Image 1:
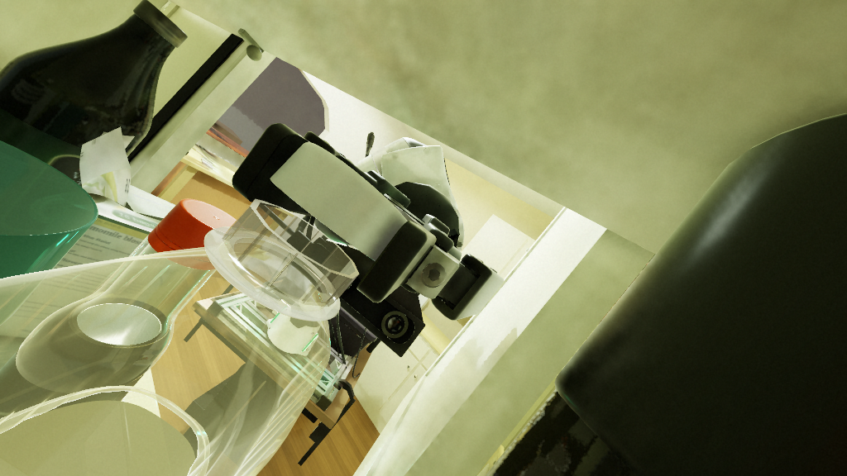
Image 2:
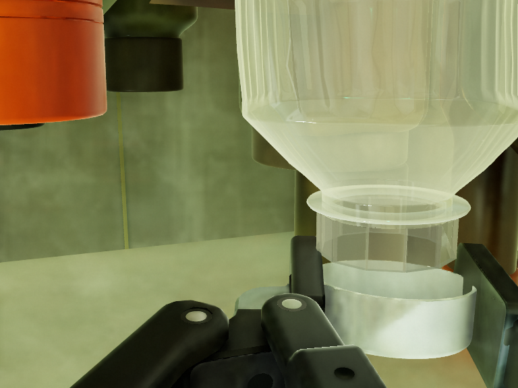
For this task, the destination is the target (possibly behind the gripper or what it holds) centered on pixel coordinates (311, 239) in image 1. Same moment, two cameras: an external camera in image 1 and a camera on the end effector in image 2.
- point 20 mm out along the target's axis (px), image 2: (381, 323)
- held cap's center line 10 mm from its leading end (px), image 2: (389, 316)
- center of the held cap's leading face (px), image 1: (333, 226)
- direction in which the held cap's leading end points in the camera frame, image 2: [0.04, -0.99, -0.11]
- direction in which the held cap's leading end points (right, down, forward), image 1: [-0.61, 0.78, -0.14]
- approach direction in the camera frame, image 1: [-0.65, 0.76, -0.03]
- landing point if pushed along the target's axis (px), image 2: (393, 252)
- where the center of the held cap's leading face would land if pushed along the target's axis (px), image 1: (319, 243)
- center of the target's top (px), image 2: (384, 249)
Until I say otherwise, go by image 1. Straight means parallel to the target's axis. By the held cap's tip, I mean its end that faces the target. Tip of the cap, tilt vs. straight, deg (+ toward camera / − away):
6°
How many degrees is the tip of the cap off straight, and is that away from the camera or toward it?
6°, toward the camera
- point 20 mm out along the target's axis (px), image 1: (356, 186)
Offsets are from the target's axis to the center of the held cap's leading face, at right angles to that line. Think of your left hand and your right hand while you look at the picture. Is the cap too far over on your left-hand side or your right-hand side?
It's too far over on the right-hand side.
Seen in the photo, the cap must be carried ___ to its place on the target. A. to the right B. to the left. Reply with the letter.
B
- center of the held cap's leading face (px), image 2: (392, 277)
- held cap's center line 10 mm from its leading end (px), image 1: (355, 201)
